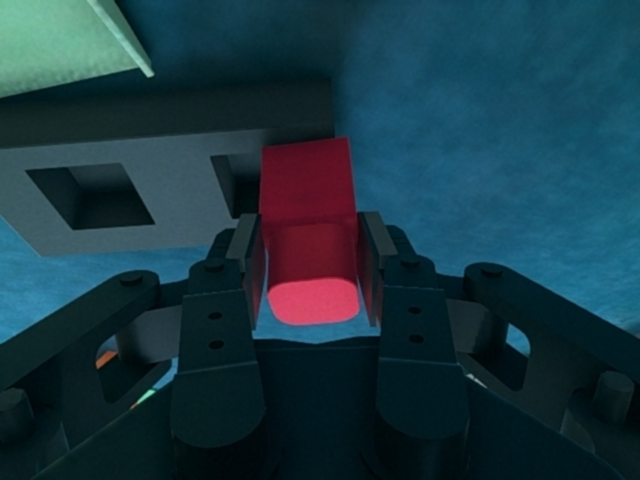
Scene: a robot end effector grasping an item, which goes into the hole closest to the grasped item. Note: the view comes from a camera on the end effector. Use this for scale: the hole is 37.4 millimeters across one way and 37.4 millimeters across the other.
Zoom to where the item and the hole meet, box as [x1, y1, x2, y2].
[150, 60, 450, 360]
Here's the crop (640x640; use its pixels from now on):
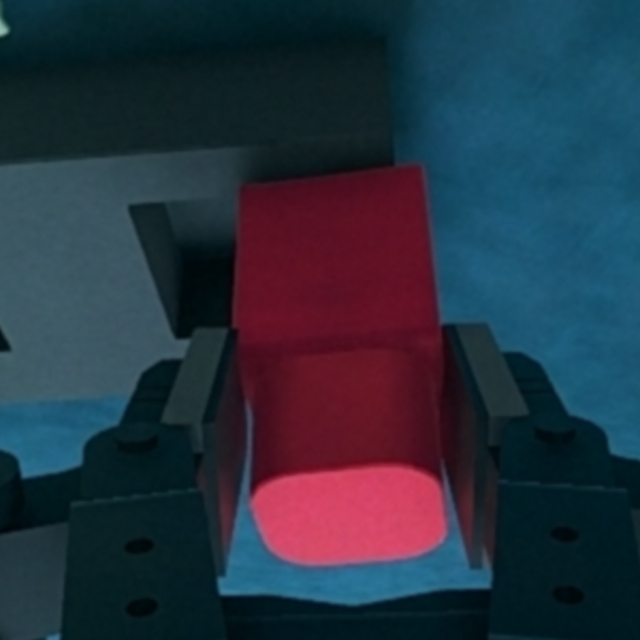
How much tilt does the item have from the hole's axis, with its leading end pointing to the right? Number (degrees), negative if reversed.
-0.4
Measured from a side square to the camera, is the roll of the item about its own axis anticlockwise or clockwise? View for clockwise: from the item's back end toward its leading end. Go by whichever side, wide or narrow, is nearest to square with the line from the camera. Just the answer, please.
Anticlockwise
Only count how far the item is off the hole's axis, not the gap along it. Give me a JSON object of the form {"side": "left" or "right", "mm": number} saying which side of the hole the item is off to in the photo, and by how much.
{"side": "right", "mm": 16.7}
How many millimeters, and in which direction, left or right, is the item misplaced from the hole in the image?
16.7 mm, right
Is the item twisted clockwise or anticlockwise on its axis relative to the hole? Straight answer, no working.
Anticlockwise
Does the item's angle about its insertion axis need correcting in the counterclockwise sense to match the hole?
No.
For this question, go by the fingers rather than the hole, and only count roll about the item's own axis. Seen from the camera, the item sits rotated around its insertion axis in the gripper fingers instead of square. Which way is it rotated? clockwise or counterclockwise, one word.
counterclockwise
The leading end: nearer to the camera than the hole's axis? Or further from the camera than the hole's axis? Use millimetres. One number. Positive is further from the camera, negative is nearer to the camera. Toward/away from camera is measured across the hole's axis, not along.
-9.3
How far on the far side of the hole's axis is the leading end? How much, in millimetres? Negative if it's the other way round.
-9.3
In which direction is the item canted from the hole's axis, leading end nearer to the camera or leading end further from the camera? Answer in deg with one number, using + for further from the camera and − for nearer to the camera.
0.6
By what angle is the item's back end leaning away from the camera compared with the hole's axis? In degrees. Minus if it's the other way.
-0.6
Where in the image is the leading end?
[342, 238]
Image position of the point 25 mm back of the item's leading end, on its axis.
[346, 345]
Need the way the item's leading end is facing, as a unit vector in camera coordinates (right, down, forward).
[-0.03, -0.80, 0.60]
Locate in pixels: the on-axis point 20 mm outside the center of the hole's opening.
[246, 354]
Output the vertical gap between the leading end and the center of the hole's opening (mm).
0.3
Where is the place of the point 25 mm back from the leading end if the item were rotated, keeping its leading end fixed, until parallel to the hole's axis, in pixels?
[345, 346]
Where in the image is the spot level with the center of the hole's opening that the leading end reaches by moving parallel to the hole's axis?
[342, 237]
